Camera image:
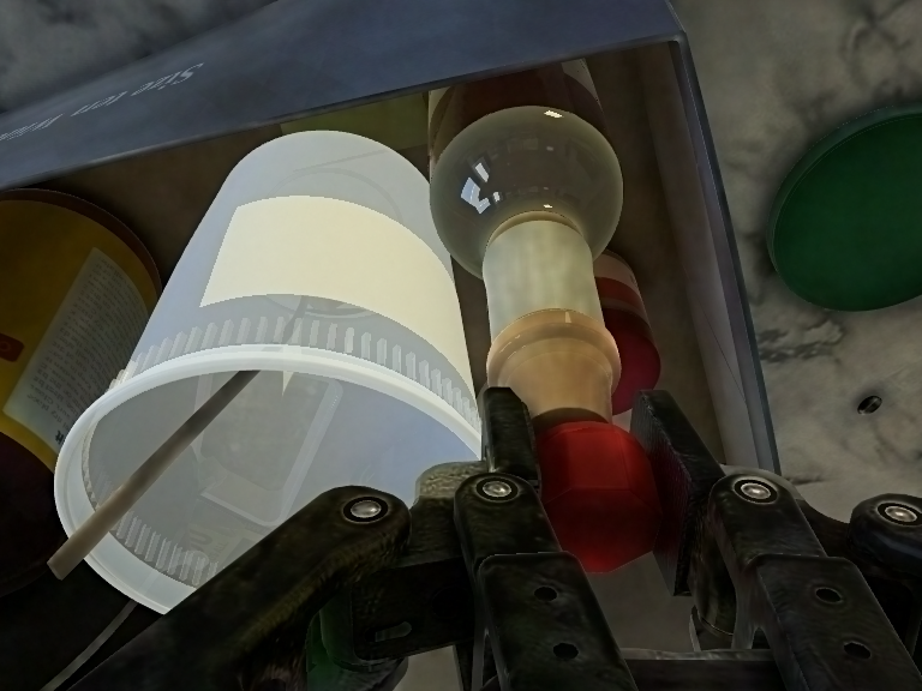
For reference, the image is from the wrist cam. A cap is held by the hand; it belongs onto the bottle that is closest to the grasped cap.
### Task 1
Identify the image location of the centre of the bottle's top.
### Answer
(565, 442)

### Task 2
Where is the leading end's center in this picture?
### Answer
(580, 466)

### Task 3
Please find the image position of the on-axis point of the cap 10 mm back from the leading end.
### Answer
(587, 510)

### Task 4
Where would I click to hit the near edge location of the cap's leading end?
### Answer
(573, 421)

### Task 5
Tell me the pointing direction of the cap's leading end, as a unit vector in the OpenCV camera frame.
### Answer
[-0.02, -0.65, 0.76]

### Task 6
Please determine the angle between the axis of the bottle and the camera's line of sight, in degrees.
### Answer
47

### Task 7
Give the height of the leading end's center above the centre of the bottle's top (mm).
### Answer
1.9

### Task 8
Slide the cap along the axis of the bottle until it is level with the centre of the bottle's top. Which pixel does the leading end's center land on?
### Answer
(579, 459)

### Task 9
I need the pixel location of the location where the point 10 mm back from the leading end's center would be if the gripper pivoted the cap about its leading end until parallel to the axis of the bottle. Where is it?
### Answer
(588, 509)

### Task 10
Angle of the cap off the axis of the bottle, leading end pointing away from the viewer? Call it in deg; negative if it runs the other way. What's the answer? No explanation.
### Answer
-1

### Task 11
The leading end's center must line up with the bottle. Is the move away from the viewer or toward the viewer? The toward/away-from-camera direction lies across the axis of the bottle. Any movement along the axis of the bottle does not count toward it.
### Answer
toward
